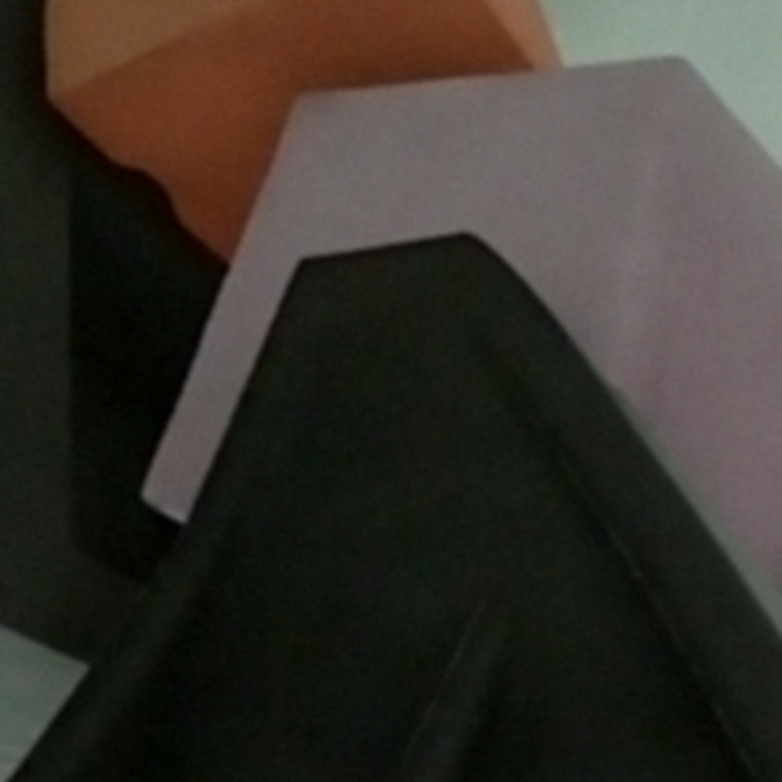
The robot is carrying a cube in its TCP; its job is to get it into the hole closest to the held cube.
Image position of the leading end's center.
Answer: (361, 377)
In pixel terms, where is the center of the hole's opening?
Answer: (207, 433)
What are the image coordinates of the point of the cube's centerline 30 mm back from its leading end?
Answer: (691, 402)
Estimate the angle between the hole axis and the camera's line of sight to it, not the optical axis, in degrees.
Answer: 63°
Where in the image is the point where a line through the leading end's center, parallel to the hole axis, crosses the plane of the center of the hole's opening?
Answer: (209, 438)
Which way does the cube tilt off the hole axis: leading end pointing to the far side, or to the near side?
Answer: far side
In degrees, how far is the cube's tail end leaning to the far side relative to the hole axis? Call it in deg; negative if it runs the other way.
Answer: -26
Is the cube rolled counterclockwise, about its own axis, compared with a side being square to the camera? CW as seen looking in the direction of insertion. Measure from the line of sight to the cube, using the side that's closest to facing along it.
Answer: no
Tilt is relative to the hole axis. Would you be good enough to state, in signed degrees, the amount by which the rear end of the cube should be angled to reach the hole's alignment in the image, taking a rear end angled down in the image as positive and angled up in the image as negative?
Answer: -21°
